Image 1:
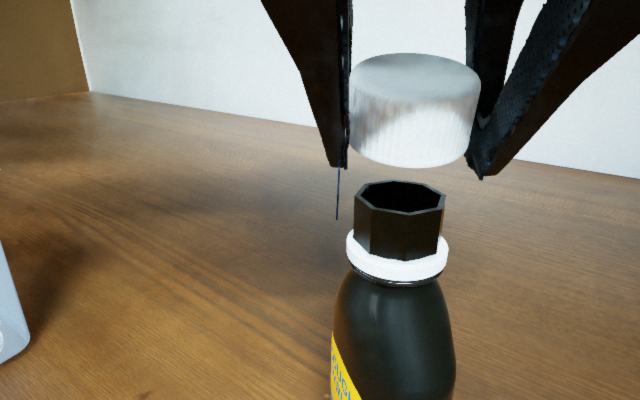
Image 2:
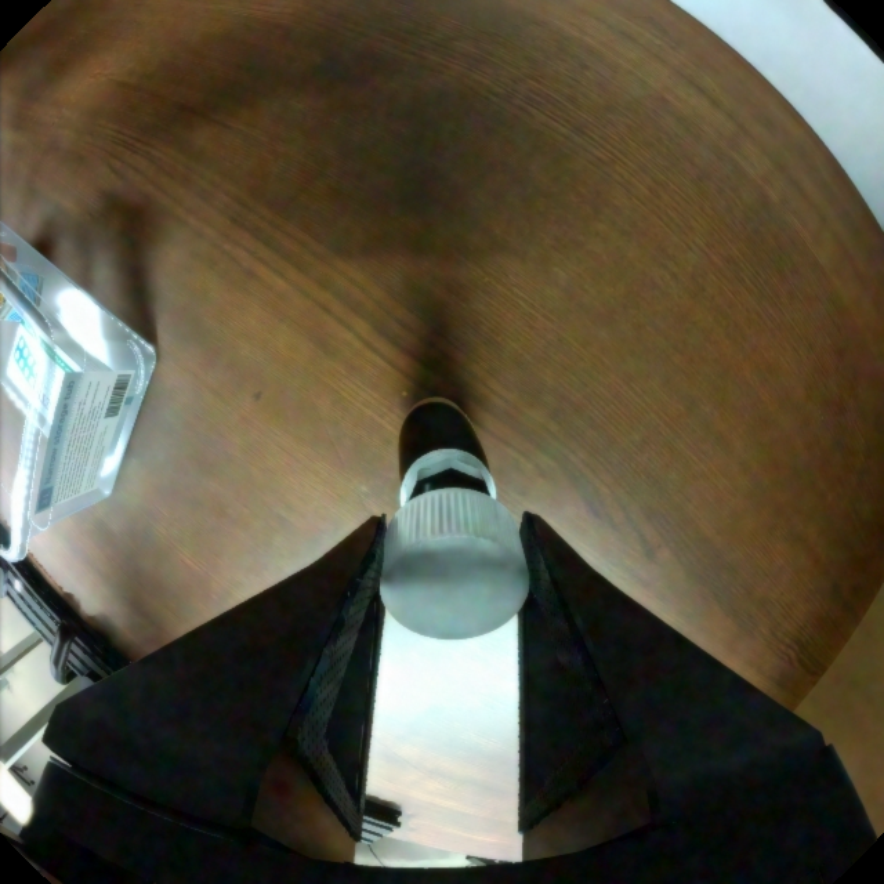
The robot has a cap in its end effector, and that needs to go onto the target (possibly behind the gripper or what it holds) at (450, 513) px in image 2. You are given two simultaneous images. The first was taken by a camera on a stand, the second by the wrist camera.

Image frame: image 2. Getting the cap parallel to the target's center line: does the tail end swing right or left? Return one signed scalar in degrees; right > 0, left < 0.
2

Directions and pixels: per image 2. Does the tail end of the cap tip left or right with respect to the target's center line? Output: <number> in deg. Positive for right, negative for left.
-2

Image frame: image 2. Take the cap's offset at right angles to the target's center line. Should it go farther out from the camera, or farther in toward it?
Farther in toward the camera, 1.6 mm.

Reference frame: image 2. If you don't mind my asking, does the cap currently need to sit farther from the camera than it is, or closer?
closer

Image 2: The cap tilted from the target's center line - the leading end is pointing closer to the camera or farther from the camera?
closer

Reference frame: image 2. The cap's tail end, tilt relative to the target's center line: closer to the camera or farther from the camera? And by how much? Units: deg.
farther, 14°
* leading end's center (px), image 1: [405, 135]
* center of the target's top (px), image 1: [400, 195]
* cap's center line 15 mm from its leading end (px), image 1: [413, 78]
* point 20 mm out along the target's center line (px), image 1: [406, 123]
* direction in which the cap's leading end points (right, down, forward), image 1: [0.00, 0.79, 0.62]
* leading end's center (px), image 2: [452, 545]
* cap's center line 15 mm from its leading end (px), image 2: [455, 591]
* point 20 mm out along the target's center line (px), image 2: [455, 543]
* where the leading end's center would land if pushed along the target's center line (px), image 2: [449, 519]
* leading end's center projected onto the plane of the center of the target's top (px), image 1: [400, 197]
